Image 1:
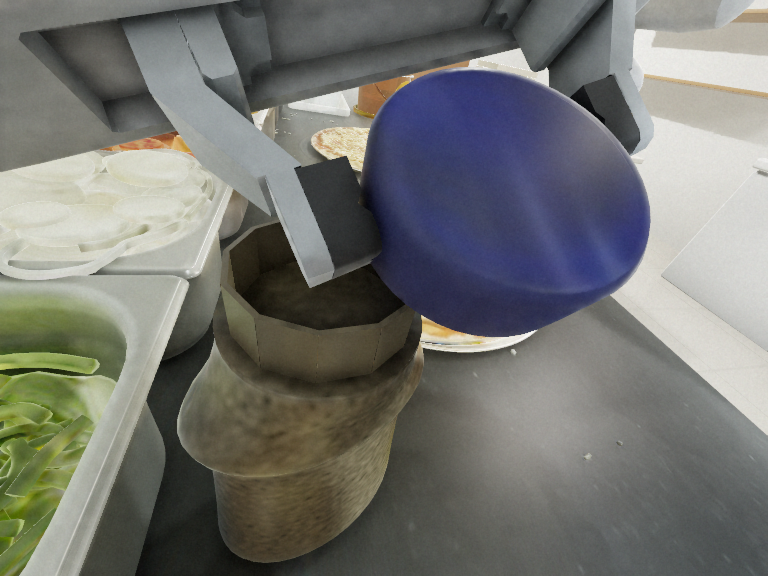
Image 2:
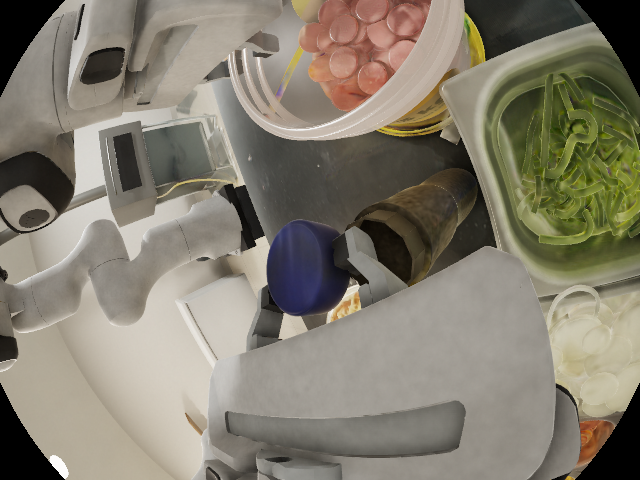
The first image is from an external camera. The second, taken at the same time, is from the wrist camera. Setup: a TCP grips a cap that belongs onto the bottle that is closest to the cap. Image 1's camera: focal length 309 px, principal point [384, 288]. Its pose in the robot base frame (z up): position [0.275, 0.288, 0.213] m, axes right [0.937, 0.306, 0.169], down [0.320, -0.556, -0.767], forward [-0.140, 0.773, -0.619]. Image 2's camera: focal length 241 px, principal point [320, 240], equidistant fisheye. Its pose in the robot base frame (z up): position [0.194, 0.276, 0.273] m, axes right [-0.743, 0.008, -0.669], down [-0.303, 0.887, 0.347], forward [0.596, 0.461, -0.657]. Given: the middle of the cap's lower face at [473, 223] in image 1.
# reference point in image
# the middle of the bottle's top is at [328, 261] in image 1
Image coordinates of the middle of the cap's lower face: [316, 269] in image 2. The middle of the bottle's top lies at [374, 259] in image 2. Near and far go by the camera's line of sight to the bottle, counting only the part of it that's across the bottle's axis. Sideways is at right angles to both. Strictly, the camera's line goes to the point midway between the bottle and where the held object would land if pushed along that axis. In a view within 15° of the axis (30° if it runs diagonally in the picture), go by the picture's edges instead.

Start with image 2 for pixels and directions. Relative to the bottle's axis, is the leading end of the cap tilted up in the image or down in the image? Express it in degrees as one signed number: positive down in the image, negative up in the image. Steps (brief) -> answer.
Leading end at [316, 269]
20 mm back along its center line: [290, 267]
If it were straight, that would be at [292, 283]
The difference has a component of 14.1 px up in the image
At about 1.73 px/mm, that's 14.1 / 1.73 = 8.2 mm
Its rear end leans asin(8.2 / 20) = 24° that way, so its leading end points down in the image
Answer: 24
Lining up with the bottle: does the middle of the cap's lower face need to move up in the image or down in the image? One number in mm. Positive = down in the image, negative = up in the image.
15.3
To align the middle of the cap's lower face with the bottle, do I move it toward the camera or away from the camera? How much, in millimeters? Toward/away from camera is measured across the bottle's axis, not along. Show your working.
Image 2: leading end at [316, 269], bottle at [374, 259]
Image 1: leading end at [473, 223], bottle at [328, 261]
Let g be the gap along the axis, d the offset away from image 2's camera, and s the offset downward in image 2
s ≈ -15.3 mm
In image 2 it looks 32.1 mm out along the axis: 0.65 g + 0.76 d + 0.06 s = 32.1
In image 1 it looks 33.9 mm across the axis (right is positive): 0.91 d - 0.42 s = 33.9
Solving: g = 15.5 mm, d = 30.2 mm
Answer: 30.2 mm toward
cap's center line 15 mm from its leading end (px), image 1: [504, 180]
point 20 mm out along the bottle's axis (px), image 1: [334, 186]
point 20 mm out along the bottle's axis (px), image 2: [354, 275]
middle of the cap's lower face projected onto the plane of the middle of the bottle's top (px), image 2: [331, 259]
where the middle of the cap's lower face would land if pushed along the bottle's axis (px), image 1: [453, 274]
